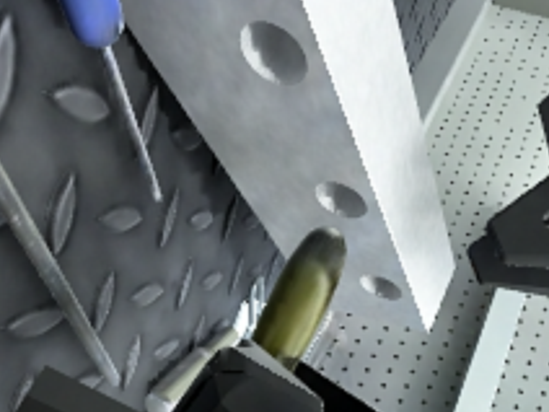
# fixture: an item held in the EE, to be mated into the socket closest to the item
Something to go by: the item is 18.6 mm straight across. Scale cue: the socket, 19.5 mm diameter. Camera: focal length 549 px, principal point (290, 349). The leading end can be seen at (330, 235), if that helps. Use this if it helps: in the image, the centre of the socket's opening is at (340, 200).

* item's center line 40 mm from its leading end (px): (281, 338)
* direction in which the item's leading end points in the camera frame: [0.41, -0.87, 0.29]
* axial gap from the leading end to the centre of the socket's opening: 17 mm
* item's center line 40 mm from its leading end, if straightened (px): (280, 339)
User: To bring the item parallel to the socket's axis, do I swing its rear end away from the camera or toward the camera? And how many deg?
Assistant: away, 2°
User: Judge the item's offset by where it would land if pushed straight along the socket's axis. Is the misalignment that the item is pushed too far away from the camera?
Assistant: No
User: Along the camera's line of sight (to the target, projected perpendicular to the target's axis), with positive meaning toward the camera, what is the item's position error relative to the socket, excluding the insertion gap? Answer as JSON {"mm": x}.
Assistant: {"mm": 6}
